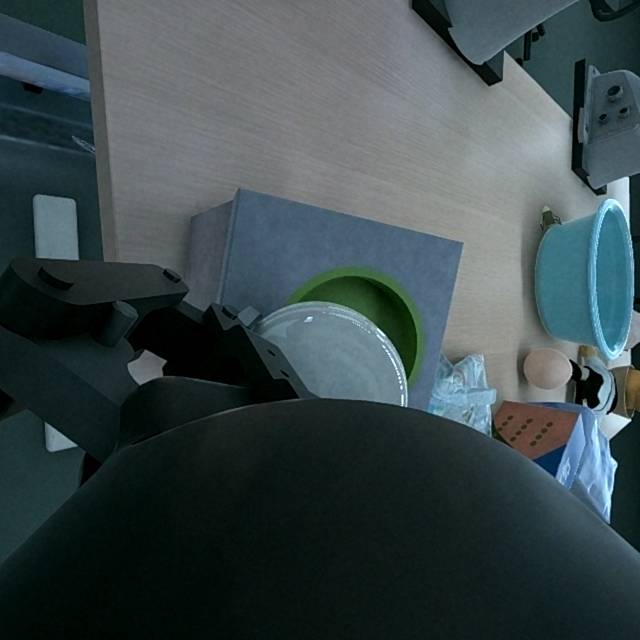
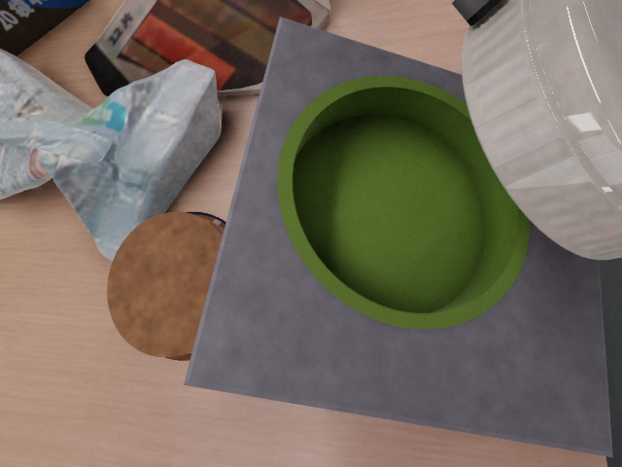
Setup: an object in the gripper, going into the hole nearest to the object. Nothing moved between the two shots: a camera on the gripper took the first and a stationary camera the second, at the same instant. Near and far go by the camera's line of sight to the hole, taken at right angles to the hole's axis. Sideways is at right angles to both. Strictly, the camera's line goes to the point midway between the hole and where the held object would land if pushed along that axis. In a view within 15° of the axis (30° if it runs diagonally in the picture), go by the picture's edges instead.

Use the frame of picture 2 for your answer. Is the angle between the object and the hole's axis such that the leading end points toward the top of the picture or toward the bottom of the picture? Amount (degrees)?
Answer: Up, 9 degrees

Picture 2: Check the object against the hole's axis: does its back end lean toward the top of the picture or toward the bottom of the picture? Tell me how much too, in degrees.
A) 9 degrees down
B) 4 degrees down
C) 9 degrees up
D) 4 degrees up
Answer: A

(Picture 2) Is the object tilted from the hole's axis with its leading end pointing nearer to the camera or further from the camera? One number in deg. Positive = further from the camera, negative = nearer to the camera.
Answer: -12

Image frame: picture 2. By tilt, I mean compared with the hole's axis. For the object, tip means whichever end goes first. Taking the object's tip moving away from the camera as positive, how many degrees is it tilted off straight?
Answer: -12°

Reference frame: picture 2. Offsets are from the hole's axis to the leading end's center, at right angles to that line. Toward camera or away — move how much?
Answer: 26 mm toward the camera.

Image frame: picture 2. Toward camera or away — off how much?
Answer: 26 mm away from the camera.
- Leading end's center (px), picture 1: [315, 384]
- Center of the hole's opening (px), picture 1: [351, 349]
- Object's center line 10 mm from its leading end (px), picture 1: [316, 391]
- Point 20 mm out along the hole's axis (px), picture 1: [366, 358]
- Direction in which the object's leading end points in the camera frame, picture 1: [-0.02, -0.13, 0.99]
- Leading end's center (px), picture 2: [561, 125]
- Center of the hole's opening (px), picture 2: [411, 190]
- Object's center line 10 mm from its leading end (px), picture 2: [604, 104]
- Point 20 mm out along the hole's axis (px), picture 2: [446, 160]
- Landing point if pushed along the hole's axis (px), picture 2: [485, 176]
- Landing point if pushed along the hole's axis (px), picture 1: [299, 366]
